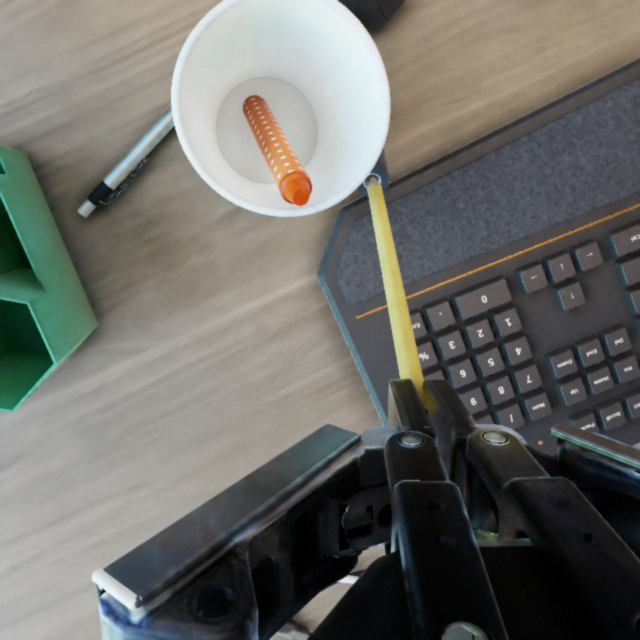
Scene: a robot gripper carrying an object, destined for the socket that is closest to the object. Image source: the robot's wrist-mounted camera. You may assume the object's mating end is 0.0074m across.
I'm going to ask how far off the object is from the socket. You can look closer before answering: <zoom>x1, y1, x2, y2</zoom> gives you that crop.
<zoom>320, 110, 420, 210</zoom>
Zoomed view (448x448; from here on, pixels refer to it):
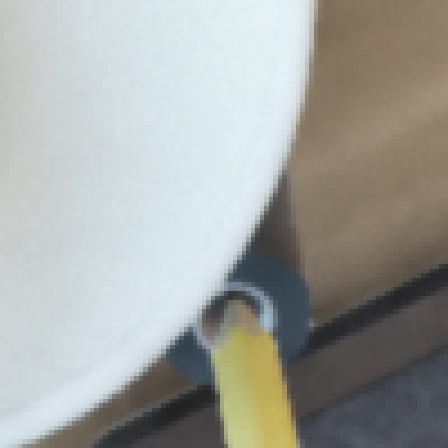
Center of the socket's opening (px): (233, 320)
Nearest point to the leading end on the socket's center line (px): (237, 347)
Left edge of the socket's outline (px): (198, 326)
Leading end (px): (232, 290)
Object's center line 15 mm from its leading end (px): (244, 352)
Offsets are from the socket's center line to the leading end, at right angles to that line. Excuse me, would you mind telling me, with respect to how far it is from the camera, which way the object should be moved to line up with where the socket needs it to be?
Farther from the camera
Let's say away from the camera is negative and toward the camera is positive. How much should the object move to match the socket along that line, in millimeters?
-8 mm
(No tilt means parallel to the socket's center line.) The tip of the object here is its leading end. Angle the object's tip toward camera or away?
toward
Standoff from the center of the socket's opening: 6 mm
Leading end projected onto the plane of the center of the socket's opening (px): (228, 264)
